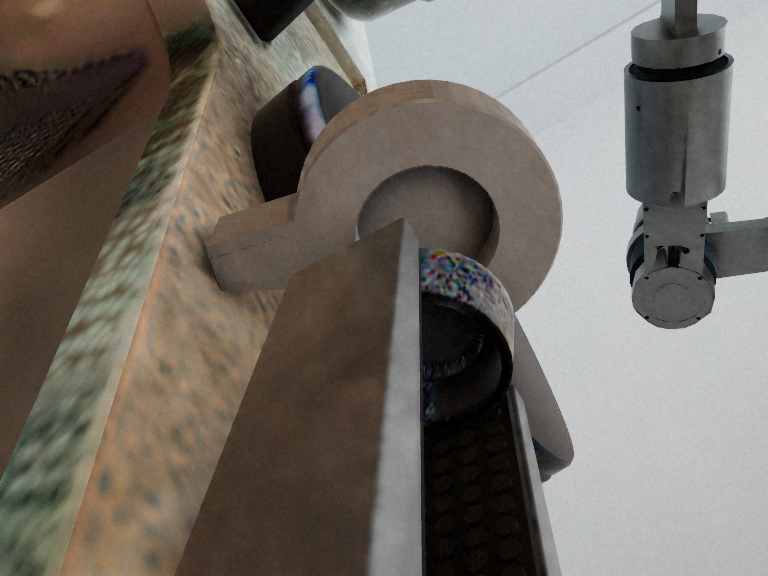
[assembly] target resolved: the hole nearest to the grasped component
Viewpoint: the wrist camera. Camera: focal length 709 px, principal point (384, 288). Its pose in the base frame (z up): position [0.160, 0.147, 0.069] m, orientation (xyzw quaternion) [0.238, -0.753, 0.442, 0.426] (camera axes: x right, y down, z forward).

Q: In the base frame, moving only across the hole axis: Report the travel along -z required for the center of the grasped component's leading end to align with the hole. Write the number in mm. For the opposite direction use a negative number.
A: -2.2
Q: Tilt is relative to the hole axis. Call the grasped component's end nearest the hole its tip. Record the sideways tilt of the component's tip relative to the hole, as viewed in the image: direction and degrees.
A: Right, 11°
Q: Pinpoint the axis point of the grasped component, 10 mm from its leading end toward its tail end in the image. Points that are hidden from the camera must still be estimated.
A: (424, 352)
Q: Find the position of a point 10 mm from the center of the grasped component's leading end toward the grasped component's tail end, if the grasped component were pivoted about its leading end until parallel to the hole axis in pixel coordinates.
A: (435, 347)
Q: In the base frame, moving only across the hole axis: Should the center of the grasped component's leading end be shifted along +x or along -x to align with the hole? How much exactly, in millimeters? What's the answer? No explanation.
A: +x, 0.7 mm
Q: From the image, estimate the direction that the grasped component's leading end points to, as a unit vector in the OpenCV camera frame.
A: [0.15, -0.58, 0.80]
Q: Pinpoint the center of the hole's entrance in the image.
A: (427, 235)
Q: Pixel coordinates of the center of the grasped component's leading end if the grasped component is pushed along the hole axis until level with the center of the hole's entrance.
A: (420, 242)
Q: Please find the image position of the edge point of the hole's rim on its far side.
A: (437, 297)
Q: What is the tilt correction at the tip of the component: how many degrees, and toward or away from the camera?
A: 5° away from the camera
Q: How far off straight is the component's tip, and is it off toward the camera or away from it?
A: 5°, toward the camera
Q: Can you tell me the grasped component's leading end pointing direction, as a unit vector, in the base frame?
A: [0.00, -0.98, 0.20]
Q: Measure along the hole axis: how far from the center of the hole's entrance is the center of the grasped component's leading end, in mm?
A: 29.0 mm
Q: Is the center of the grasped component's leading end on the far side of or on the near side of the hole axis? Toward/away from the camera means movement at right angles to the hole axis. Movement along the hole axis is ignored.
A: Far side
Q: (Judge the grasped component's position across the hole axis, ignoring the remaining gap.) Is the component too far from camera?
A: Yes
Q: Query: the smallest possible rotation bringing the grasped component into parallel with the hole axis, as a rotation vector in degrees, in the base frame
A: [12, 0, 0]
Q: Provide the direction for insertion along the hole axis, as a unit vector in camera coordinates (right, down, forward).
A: [-0.02, -0.50, 0.87]
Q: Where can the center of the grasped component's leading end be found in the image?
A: (430, 315)
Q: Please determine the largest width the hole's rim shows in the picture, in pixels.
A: 145 px
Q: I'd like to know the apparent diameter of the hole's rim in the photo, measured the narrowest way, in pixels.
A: 131 px
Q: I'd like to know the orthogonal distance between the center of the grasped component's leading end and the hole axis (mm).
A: 2.3 mm
